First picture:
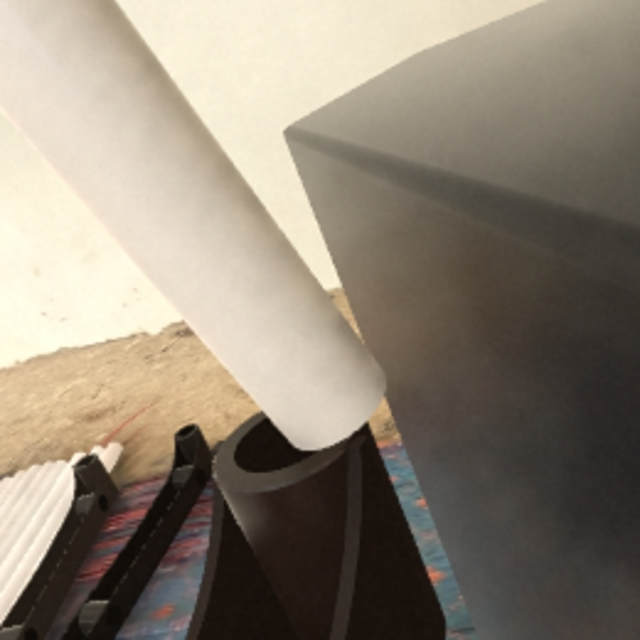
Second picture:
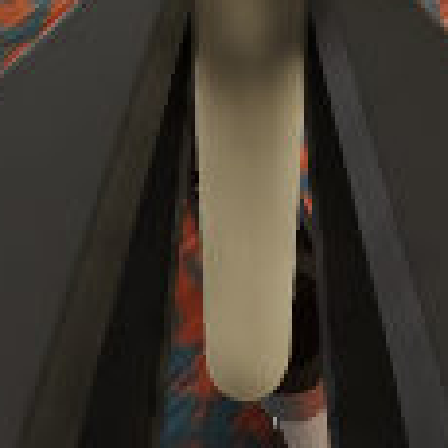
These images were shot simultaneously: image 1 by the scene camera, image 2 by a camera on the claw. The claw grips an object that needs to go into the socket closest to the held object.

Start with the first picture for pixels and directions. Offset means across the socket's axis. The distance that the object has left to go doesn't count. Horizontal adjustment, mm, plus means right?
-6.8 mm
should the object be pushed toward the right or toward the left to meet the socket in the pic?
toward the left
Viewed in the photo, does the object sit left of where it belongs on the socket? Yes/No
No
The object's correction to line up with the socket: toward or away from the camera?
Away
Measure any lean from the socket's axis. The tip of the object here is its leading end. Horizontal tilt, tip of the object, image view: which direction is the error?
Right
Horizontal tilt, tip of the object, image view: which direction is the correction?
Left
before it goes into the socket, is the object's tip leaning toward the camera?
no
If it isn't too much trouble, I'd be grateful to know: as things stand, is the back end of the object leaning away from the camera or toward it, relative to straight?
Toward
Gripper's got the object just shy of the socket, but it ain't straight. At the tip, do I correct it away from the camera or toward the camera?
Toward
